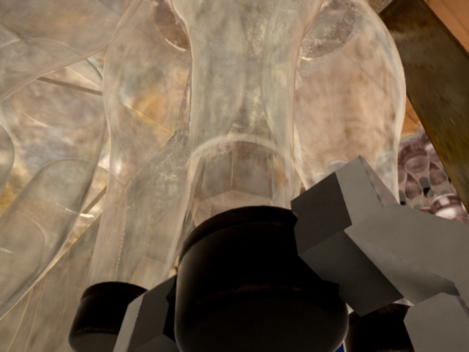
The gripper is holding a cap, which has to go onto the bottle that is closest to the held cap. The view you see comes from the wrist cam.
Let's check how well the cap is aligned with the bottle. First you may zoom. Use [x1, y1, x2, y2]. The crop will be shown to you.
[130, 82, 400, 352]
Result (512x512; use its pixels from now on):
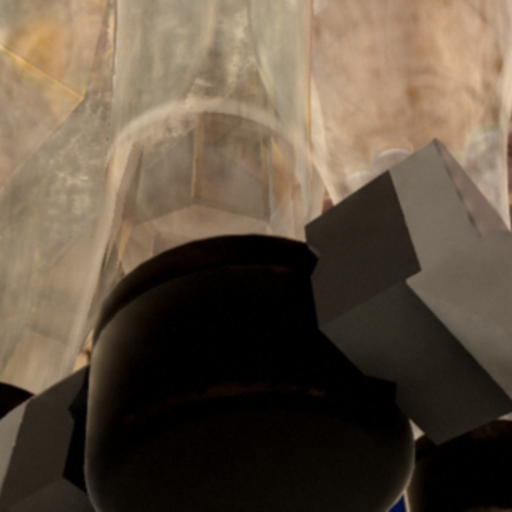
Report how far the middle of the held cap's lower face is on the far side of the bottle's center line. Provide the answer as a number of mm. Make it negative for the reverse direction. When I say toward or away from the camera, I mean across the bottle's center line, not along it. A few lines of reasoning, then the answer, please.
Leading end at [234, 336], bottle at [204, 267]
Gap along the axis ≈ 12.0 mm
Pushed straight on, it lands at [234, 250]
Its miss has a component of 17.9 px to the near side
Scale that way ≈ 5.52 px/mm
Offset = 17.9 / 5.52 = 3.2 mm
Final answer: -3.2
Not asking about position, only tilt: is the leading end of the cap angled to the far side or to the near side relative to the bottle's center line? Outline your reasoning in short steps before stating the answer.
Leading end at [234, 336]
10 mm back along its center line: [244, 417]
If it were straight, that would be at [233, 422]
The difference has a component of 4.7 px to the near side
At about 5.34 px/mm, that's 4.7 / 5.34 = 0.9 mm
Its tail end leans asin(0.9 / 10) = 5° that way, so its leading end points to the far side
Final answer: Far side
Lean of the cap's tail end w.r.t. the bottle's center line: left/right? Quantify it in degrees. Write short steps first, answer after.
Leading end at [234, 336]
10 mm back along its center line: [244, 417]
If it were straight, that would be at [233, 422]
The difference has a component of 9.8 px right
At about 10.39 px/mm, that's 9.8 / 10.39 = 0.9 mm
Its tail end leans asin(0.9 / 10) = 5° that way, so its leading end points left
Final answer: Right, 5 degrees
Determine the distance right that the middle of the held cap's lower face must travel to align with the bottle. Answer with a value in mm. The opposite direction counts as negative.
-3.5
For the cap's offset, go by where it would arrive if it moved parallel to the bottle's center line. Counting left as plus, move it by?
3.5 mm
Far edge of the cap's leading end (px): [231, 419]
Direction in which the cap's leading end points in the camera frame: [-0.06, -0.62, 0.78]
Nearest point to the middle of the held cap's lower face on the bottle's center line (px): [201, 352]
